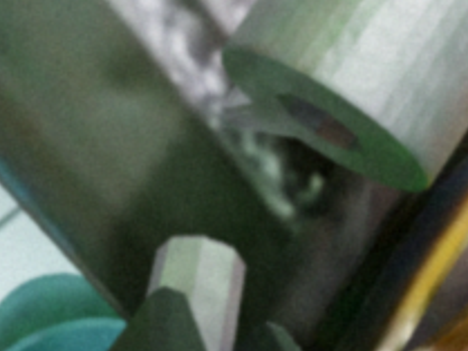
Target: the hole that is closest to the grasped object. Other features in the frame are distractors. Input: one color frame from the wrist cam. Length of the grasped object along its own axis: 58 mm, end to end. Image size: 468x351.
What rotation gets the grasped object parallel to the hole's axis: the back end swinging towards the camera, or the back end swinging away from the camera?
away

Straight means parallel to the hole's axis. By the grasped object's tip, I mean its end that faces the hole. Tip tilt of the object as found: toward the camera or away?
As found, the tip is tilted 26° away from the camera.

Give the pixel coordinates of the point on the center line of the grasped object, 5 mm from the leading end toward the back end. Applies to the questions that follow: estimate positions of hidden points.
(195, 286)

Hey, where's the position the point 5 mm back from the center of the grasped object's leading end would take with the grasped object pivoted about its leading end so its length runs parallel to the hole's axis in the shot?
(181, 283)

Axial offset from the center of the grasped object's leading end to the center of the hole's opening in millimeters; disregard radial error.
24 mm

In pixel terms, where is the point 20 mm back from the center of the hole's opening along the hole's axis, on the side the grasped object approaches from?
(240, 240)

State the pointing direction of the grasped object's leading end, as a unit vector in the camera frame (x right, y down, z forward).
[0.17, -0.84, 0.51]

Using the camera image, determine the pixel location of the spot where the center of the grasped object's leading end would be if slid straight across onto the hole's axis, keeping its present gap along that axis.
(221, 266)

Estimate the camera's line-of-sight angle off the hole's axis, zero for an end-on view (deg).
76°

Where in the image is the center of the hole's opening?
(319, 123)

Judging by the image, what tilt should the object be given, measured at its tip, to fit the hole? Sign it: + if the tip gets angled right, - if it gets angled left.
22°

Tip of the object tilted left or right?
Left

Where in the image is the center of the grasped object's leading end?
(202, 253)

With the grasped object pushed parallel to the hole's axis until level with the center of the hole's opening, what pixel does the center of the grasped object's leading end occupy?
(300, 110)

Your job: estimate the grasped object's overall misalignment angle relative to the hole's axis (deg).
33°
